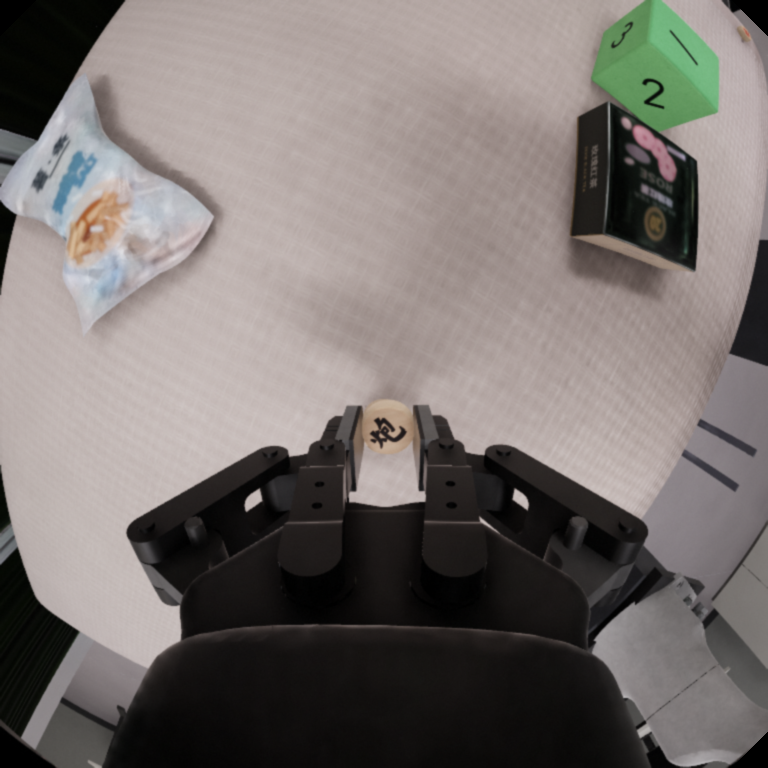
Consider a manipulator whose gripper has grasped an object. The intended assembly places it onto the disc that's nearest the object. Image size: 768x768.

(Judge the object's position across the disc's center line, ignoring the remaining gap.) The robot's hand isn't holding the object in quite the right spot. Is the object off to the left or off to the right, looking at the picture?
It's off to the right.
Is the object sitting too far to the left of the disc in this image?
No
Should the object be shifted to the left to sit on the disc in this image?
Yes
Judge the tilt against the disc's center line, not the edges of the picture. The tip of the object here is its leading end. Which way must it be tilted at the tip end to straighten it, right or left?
left
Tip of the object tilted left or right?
Right
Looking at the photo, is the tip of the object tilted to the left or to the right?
To the right.
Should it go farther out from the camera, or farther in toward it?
Farther out from the camera, 13 mm.
